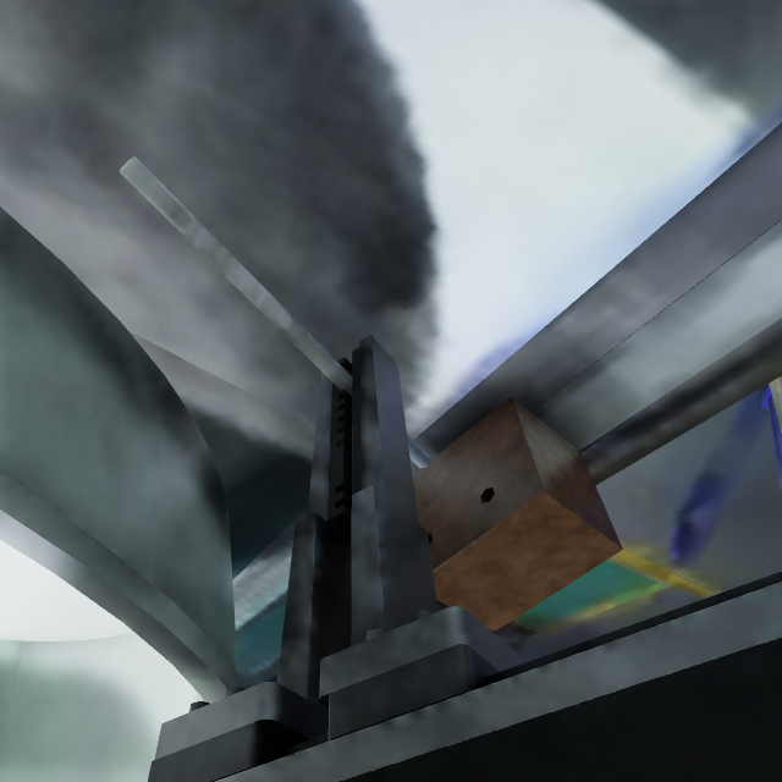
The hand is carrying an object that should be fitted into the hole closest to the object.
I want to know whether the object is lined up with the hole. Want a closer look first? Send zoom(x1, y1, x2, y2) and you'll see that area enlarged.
zoom(380, 400, 530, 550)
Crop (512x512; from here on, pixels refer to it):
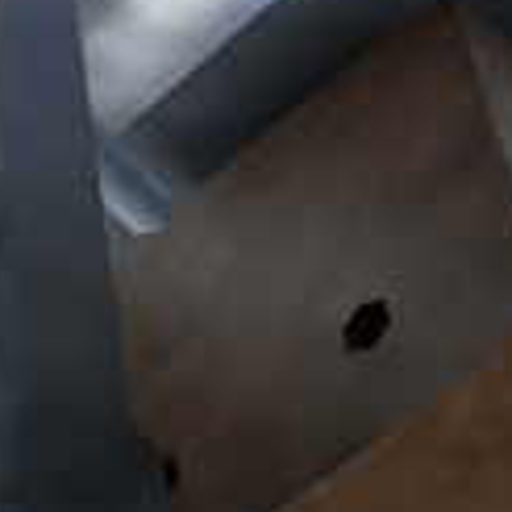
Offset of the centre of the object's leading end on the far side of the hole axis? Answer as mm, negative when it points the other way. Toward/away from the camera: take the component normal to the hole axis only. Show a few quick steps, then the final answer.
Leading end at (153, 213), hole at (366, 326)
Gap along the axis ≈ 22.0 mm
Pushed straight in, it lands at (331, 334)
Its miss has a component of 24.0 px further from the camera
Scale that way ≈ 7.37 px/mm
Offset = 24.0 / 7.37 = 3.3 mm
Answer: 3.3
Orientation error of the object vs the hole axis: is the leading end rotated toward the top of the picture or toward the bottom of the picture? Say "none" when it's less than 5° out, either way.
Down
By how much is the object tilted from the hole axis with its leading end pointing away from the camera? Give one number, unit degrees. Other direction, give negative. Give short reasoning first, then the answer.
If it were straight, the object would be seen about 57° from end-on
It's seen about 50° from end-on
Its rear end leans 57 - 50 = 7° nearer to the camera, so its leading end points further from the camera
Answer: 7
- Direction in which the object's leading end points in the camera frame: [0.57, 0.60, 0.56]
